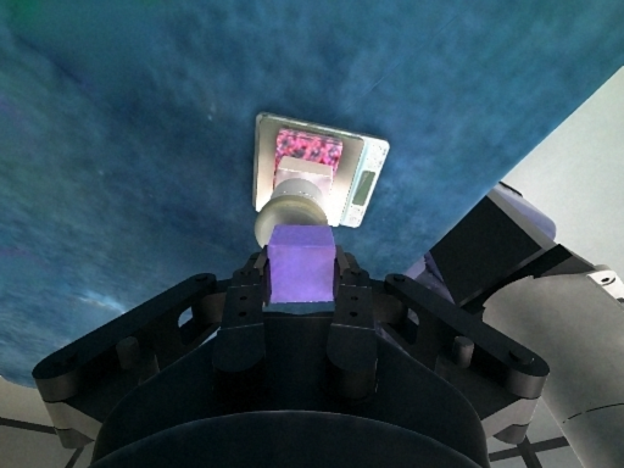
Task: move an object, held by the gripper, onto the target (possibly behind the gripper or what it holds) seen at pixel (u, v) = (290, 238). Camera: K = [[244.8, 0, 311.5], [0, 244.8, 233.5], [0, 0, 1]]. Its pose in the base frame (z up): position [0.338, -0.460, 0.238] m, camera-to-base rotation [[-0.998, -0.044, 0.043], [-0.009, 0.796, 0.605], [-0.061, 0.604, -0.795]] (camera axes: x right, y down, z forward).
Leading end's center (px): (303, 248)
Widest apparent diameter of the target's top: 68 px
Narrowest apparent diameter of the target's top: 53 px
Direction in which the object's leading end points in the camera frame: [-0.02, -0.38, 0.92]
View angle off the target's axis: 39.0°
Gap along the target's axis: 10.5 mm
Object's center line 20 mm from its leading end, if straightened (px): (300, 269)
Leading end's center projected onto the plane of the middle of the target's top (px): (304, 239)
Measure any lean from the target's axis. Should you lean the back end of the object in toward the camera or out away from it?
away
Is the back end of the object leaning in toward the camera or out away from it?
toward
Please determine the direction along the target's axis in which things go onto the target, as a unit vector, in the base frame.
[0.00, 0.00, -1.00]
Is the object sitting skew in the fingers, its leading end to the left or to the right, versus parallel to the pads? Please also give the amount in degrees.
Left, 0.2°
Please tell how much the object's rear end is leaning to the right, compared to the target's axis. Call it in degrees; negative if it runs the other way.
+2.0
